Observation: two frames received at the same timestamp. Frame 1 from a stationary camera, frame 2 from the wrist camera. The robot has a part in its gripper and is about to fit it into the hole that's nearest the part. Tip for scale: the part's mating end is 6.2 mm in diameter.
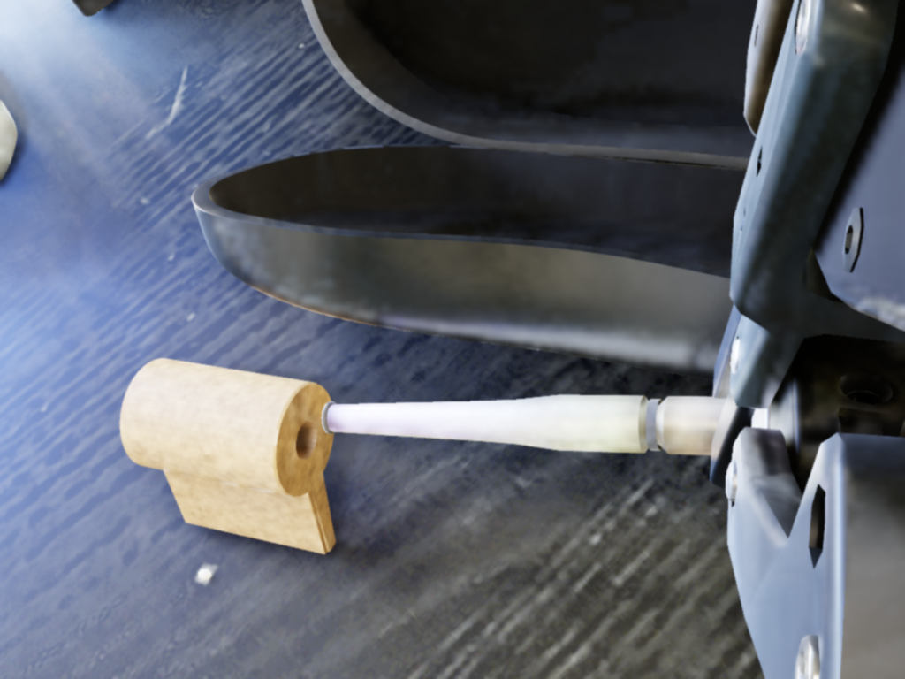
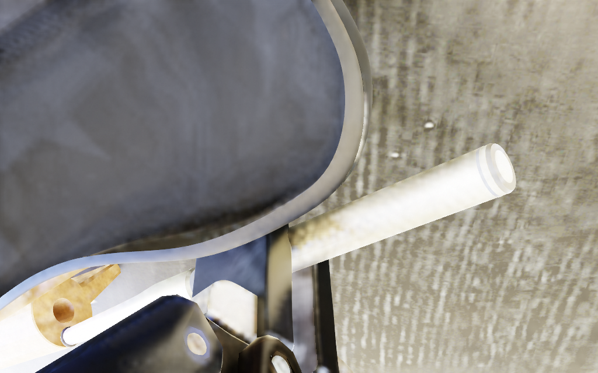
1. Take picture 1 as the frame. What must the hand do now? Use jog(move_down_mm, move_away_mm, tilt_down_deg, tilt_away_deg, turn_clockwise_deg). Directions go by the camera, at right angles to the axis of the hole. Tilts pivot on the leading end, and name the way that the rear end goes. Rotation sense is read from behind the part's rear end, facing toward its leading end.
jog(4.9, 11.4, 7, 1, 0)
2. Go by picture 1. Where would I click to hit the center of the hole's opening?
(306, 440)
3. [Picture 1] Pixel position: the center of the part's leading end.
(328, 417)
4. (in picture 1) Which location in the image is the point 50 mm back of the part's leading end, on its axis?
(592, 424)
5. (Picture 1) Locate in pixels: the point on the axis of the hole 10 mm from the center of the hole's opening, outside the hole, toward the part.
(351, 448)
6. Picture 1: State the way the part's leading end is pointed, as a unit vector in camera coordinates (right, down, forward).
[-0.93, 0.01, 0.37]
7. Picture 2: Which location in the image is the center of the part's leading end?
(69, 337)
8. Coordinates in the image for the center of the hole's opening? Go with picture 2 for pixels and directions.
(63, 310)
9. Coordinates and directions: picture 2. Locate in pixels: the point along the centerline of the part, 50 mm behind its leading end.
(177, 294)
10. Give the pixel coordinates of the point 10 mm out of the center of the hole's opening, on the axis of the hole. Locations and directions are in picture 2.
(85, 303)
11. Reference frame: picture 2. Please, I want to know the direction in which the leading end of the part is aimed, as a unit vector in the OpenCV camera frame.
[-0.74, 0.34, 0.58]
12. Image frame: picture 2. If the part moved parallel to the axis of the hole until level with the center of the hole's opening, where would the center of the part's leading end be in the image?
(47, 344)
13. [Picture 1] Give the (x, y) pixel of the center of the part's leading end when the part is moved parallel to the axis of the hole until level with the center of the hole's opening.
(282, 409)
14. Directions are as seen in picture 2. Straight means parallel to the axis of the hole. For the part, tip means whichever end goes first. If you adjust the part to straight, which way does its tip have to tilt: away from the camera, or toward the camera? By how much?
Toward the camera, 7.3 degrees
